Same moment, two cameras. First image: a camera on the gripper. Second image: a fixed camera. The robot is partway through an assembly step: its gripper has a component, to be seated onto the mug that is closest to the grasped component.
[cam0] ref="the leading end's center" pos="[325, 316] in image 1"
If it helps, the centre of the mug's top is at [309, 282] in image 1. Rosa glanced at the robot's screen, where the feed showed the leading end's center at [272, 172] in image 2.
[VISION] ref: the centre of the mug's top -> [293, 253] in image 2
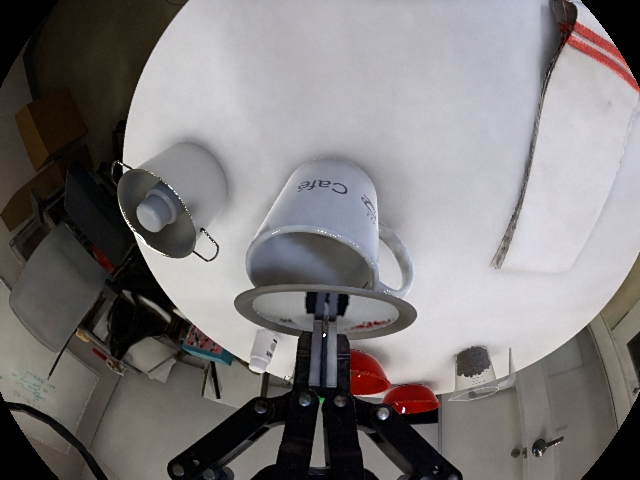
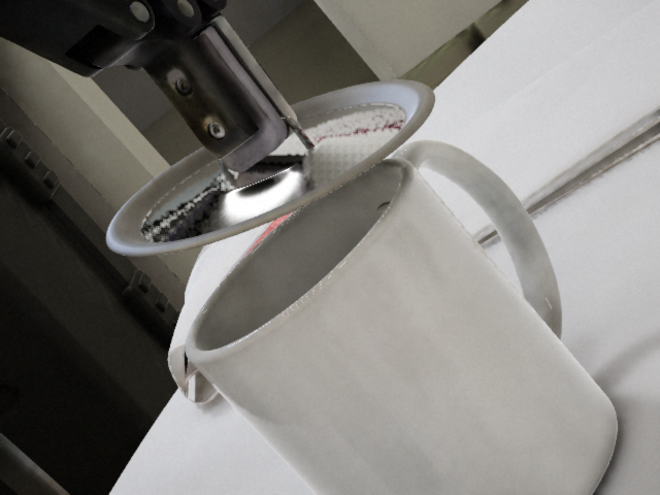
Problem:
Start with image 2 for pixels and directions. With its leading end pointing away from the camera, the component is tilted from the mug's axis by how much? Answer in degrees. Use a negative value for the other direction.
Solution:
5
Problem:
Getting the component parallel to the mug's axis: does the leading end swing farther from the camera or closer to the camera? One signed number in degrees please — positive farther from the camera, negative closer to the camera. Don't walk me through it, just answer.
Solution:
-5
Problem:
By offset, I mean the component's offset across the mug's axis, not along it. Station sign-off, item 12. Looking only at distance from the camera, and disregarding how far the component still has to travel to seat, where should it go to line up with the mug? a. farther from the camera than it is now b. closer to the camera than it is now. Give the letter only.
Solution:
b
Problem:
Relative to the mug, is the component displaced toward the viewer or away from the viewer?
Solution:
Away from the viewer
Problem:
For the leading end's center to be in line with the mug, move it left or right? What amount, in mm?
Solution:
left, 10.6 mm
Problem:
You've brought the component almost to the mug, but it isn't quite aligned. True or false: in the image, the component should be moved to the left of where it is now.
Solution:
True
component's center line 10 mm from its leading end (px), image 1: [323, 333]
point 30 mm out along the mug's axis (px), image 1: [298, 325]
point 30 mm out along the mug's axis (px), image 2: [222, 173]
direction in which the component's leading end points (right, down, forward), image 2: [0.40, 0.86, 0.33]
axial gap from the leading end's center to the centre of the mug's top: 19.5 mm
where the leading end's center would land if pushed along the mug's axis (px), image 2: [317, 223]
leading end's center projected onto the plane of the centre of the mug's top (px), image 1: [329, 289]
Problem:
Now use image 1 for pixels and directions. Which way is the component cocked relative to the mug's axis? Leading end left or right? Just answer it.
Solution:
left
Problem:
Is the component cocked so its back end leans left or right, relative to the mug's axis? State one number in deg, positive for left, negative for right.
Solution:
-7
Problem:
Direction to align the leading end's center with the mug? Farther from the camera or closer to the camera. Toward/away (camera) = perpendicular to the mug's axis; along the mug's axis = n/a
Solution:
closer
